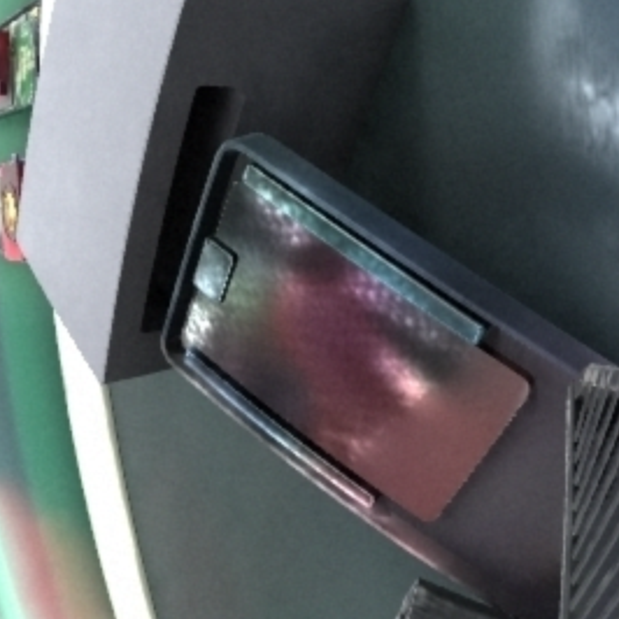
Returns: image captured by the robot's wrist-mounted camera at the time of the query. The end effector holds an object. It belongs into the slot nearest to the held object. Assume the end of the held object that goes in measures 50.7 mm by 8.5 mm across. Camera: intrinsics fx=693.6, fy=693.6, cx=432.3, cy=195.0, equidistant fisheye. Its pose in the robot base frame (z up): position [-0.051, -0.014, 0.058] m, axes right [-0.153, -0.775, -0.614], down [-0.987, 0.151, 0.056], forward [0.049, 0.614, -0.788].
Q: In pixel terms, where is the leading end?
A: (198, 246)
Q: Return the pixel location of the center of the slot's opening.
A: (187, 219)
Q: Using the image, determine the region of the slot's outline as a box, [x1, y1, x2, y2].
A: [139, 85, 248, 334]
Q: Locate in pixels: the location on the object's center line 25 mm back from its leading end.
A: (303, 329)
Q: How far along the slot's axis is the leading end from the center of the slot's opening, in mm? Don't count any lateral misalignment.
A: 6.8 mm
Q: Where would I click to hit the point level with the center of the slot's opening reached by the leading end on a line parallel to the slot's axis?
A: (180, 226)
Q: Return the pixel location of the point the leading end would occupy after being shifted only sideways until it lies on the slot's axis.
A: (205, 238)
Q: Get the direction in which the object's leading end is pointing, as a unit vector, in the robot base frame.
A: [0.66, 0.70, 0.28]
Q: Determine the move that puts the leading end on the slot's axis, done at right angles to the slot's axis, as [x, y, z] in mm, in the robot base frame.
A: [1.2, -1.0, -1.1]
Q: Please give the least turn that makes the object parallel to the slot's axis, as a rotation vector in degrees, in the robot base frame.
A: [-13, 10, 5]
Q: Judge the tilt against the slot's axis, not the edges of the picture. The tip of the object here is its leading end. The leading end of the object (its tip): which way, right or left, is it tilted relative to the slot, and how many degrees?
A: Left, 8°
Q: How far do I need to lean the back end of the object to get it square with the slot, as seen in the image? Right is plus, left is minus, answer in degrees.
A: -8°
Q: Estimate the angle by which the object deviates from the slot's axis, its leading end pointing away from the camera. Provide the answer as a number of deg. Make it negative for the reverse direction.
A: -16
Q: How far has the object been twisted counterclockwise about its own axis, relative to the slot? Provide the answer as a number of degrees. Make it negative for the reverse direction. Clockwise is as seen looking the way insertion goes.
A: 2
